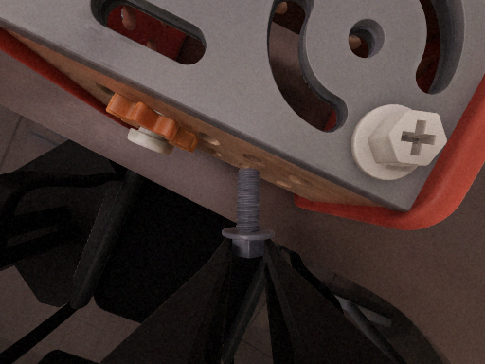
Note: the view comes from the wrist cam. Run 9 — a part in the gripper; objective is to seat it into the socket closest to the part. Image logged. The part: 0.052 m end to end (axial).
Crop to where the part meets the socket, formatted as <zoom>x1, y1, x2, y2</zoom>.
<zoom>180, 120, 310, 250</zoom>
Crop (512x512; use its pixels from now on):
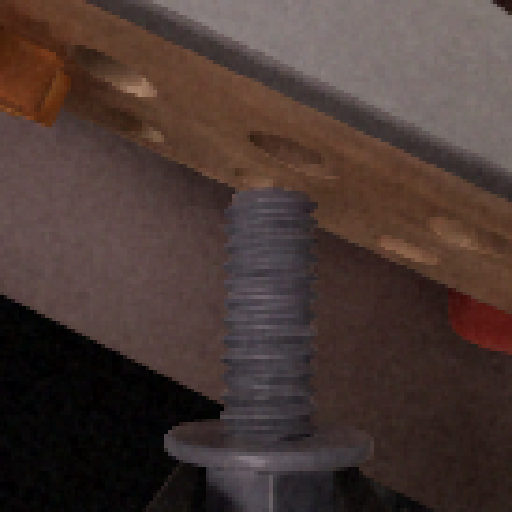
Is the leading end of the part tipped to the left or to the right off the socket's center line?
left
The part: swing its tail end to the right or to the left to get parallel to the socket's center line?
left
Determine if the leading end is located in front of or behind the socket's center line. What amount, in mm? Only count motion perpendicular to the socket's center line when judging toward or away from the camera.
Hard to tell from this view: somewhere between 10.0 mm in front and 1.0 mm behind. A closer look or another angle would help.
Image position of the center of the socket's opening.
(293, 156)
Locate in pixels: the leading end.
(274, 195)
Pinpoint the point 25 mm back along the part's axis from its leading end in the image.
(272, 346)
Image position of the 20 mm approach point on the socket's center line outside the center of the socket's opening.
(247, 260)
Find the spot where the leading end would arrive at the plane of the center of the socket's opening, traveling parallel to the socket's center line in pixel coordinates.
(294, 150)
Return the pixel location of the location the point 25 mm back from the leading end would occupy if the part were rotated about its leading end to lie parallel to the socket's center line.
(213, 333)
